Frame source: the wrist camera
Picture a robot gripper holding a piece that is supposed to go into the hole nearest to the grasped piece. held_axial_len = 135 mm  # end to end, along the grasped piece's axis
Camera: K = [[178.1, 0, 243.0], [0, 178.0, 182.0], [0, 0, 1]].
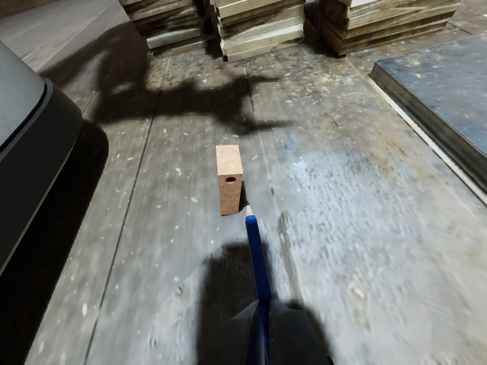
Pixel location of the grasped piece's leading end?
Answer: (247, 200)
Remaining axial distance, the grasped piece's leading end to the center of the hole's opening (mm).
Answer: 24.1 mm
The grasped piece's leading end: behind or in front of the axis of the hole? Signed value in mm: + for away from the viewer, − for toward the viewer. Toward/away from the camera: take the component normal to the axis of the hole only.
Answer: -7.6
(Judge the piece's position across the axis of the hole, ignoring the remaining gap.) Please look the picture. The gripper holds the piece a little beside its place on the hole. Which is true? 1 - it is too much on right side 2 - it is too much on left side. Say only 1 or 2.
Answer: 1
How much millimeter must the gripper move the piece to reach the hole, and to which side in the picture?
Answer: 9.9 mm to the left
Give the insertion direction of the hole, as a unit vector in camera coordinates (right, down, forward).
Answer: [-0.14, -0.82, 0.55]
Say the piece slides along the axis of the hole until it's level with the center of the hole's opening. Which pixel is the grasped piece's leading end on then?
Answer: (242, 172)
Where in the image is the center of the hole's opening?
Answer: (230, 180)
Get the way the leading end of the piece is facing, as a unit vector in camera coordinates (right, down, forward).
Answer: [-0.15, -0.82, 0.55]
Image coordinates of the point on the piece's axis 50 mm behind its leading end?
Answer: (262, 283)
